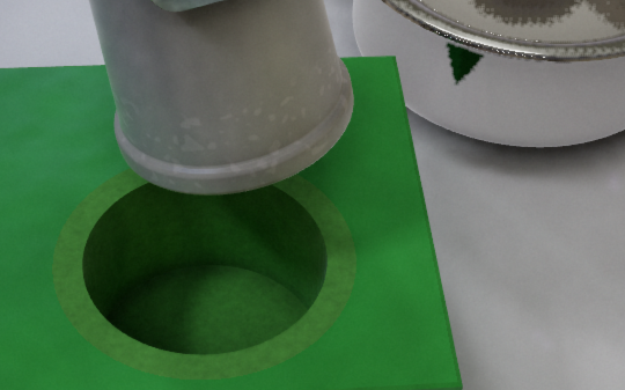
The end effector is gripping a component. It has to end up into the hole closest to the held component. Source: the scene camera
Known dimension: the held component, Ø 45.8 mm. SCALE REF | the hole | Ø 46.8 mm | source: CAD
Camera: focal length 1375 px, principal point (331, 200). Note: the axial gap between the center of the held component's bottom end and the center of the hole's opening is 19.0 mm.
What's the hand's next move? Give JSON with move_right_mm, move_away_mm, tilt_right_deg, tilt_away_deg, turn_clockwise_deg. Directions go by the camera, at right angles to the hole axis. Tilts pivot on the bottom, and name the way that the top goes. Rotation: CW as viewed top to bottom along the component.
{"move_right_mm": -6.5, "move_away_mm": -18.2, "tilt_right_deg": 11, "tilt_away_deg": -6, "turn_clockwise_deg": 0}
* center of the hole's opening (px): (205, 257)
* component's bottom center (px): (236, 119)
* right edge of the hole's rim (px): (327, 254)
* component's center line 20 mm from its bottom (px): (215, 33)
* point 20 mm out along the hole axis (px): (203, 184)
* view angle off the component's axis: 54°
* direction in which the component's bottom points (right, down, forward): [0.15, 0.75, 0.64]
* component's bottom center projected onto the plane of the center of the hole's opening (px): (237, 189)
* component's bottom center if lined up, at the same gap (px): (203, 188)
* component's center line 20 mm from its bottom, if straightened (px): (236, 38)
